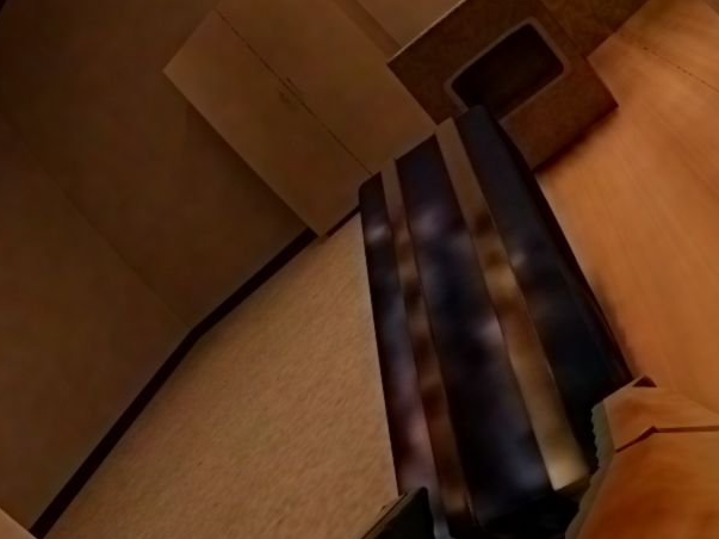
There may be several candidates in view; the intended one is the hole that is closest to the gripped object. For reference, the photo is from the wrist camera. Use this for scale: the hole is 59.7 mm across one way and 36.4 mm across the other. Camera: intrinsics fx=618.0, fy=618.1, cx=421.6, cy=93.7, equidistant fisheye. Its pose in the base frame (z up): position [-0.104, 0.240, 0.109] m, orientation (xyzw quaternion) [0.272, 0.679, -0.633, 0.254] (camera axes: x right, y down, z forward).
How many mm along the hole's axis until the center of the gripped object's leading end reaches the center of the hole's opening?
Can't tell exactly from nearly end-on: about 122 to 159 mm. A look from the side would help.
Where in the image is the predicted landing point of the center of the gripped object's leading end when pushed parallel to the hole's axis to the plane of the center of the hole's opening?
(470, 83)
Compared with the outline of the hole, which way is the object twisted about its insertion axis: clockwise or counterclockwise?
It's twisted clockwise.
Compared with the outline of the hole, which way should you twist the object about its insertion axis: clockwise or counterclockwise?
Twist it counterclockwise.
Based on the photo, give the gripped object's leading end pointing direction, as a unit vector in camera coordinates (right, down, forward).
[-0.15, -0.45, 0.88]
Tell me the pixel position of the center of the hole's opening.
(506, 76)
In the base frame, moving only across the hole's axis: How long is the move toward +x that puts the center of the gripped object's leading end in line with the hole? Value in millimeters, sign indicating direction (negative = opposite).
-17.7
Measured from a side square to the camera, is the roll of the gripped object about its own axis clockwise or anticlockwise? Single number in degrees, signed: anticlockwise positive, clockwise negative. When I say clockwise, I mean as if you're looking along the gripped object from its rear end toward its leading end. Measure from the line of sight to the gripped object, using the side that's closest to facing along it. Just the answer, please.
20
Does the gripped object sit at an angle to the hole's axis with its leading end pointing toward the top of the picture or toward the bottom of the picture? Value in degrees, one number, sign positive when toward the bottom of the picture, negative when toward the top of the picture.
-13
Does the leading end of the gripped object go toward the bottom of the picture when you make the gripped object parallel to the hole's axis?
Yes
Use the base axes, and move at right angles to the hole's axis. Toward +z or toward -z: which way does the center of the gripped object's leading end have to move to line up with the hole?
-z
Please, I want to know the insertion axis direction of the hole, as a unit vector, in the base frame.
[-0.28, -0.96, 0.00]
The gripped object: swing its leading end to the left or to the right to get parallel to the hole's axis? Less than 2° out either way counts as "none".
Right
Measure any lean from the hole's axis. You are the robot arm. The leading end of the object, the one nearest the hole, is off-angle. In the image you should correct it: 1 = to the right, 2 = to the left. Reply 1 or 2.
1
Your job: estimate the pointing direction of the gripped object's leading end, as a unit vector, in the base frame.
[-0.20, -0.91, 0.37]
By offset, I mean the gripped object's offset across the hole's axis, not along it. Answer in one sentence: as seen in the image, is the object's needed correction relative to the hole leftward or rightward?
Its needed correction is rightward.
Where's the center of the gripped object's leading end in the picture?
(439, 169)
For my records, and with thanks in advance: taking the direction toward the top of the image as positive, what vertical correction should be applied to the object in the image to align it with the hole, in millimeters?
+5.0 mm
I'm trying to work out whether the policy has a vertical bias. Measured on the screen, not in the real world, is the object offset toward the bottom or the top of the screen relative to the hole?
Bottom
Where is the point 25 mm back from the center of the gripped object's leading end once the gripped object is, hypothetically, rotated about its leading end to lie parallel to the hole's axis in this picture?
(429, 196)
